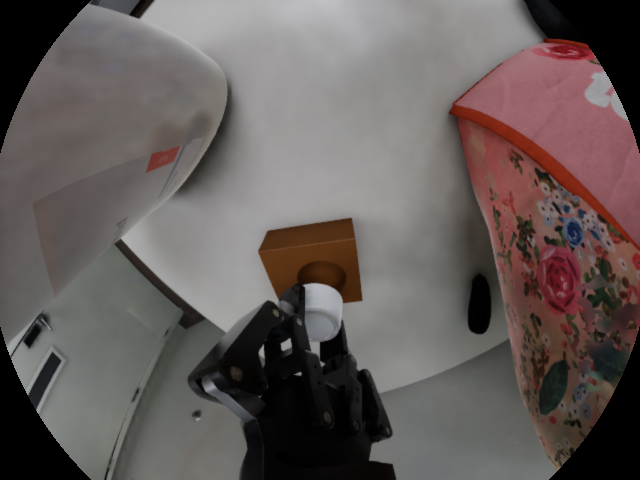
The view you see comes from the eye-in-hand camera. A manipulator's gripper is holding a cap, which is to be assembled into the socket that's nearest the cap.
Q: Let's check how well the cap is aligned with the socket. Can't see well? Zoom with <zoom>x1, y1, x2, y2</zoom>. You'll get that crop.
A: <zoom>260, 220, 400, 360</zoom>
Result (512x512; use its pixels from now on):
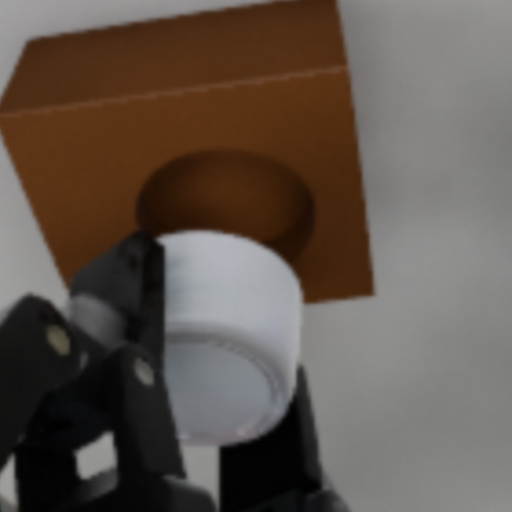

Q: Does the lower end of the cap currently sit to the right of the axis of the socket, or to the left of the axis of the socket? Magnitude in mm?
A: left, 3.7 mm

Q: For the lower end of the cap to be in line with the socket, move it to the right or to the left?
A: right

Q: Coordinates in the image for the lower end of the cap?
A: [205, 301]

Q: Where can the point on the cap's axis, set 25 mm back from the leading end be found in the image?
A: [194, 389]

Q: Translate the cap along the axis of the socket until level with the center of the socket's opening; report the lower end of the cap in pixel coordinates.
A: [211, 219]

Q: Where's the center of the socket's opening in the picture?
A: [226, 221]

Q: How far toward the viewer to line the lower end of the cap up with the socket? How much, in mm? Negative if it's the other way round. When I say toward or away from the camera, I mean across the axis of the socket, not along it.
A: -0.1
